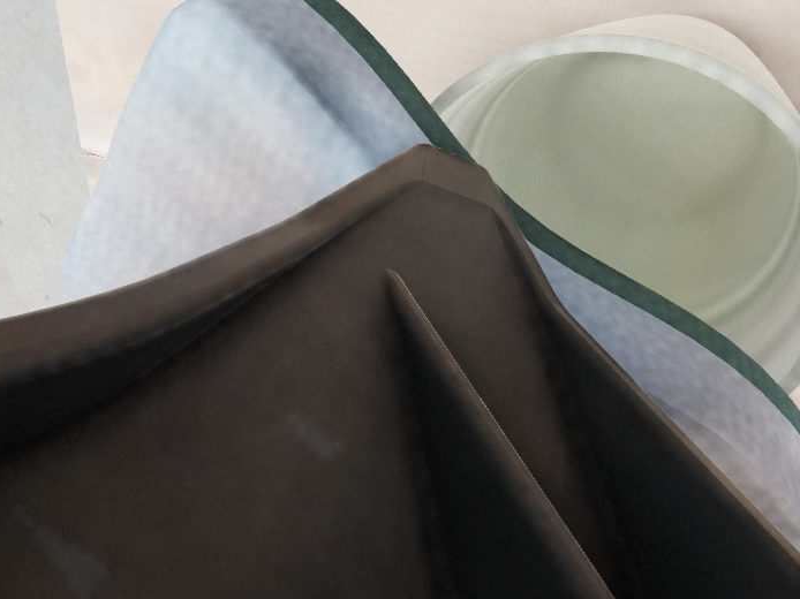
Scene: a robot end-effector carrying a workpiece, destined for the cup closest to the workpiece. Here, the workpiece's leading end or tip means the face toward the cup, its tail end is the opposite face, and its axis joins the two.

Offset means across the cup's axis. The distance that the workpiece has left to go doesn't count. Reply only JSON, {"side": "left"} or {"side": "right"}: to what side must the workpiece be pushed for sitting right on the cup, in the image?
{"side": "right"}

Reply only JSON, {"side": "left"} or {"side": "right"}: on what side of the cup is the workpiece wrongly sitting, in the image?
{"side": "left"}

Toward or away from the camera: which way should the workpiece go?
Toward the camera

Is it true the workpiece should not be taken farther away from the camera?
Yes

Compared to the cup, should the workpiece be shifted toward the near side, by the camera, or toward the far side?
Toward the near side, 17 mm.

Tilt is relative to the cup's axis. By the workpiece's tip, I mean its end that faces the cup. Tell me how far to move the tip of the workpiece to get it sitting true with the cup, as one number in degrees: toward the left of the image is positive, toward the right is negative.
-2°

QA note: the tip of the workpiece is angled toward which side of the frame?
Left

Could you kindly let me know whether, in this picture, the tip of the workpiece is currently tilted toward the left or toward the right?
The tip is tilted toward the left.
